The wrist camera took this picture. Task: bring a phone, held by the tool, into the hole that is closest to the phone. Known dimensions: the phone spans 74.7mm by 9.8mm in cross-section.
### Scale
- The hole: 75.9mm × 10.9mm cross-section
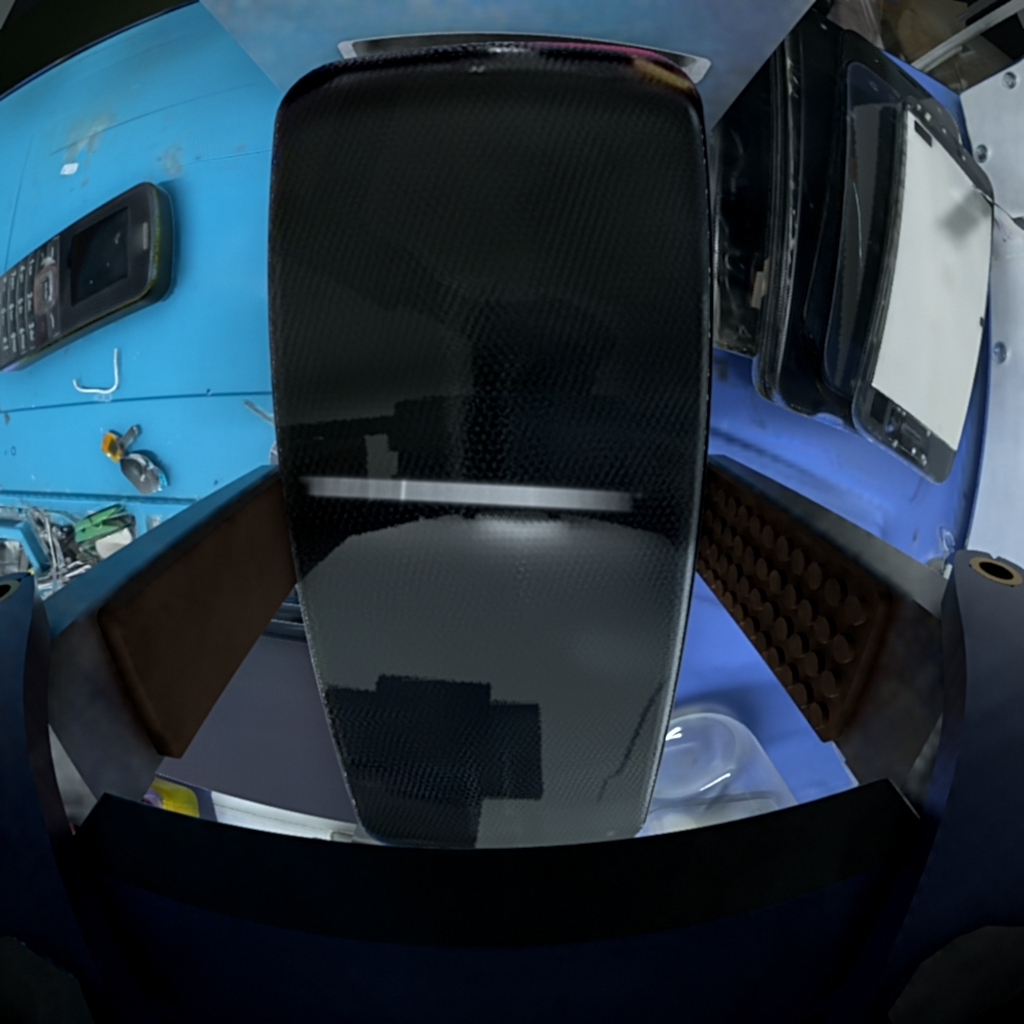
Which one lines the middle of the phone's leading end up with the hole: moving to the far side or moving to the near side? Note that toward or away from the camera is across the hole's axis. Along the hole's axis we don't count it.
Far side

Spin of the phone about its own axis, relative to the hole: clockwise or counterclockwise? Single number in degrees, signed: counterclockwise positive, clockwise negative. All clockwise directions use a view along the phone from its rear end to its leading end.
-1

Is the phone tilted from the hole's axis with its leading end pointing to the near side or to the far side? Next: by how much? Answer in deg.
Near side, 3°

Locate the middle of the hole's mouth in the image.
(523, 48)

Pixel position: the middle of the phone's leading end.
(488, 52)

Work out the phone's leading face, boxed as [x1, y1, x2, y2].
[311, 50, 667, 83]

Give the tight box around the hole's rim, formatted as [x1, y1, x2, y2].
[349, 42, 698, 82]

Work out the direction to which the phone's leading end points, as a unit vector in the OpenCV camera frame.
[-0.01, -0.96, -0.29]

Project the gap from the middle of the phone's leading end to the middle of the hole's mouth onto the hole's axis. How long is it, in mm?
16.9 mm

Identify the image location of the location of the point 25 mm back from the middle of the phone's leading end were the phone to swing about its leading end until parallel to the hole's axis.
(477, 164)

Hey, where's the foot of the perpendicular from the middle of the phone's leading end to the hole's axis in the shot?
(518, 104)
